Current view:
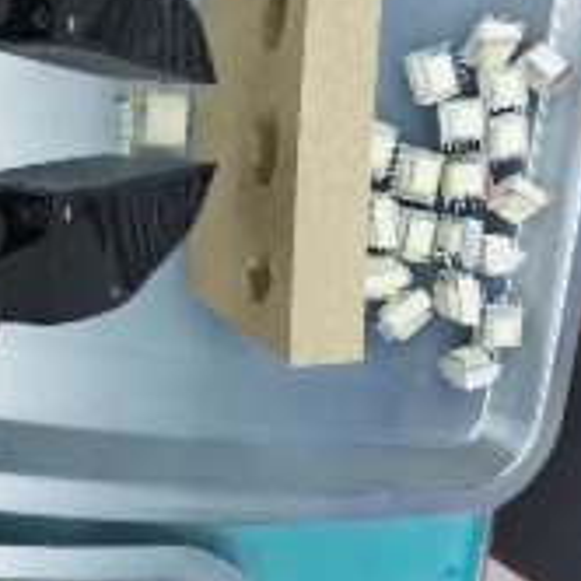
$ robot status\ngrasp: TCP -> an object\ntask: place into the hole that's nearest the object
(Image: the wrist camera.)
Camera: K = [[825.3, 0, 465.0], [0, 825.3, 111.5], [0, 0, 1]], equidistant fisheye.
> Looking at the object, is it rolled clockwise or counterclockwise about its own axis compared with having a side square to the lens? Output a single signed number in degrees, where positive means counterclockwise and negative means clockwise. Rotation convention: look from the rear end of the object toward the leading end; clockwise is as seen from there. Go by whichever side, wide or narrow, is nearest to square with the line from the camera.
0
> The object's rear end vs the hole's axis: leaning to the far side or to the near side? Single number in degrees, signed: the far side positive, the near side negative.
-8
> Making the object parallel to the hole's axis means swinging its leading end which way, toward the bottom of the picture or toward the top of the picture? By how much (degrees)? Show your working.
Leading end at (184, 121)
10 mm back along its center line: (145, 119)
If it were straight, that would be at (143, 119)
The difference has a component of 0.1 px toward the bottom of the picture
At about 4.3 px/mm, that's 0.1 / 4.3 = 0.0 mm
Its rear end leans asin(0.0 / 10) = 0° that way
=> 0 degrees
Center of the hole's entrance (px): (264, 142)
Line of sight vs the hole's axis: 69 degrees
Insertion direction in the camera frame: [0.82, 0.07, 0.56]
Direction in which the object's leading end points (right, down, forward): [0.73, 0.06, 0.68]
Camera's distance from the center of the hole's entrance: 19.8 cm
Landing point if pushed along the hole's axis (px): (254, 126)
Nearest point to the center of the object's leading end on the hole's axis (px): (191, 138)
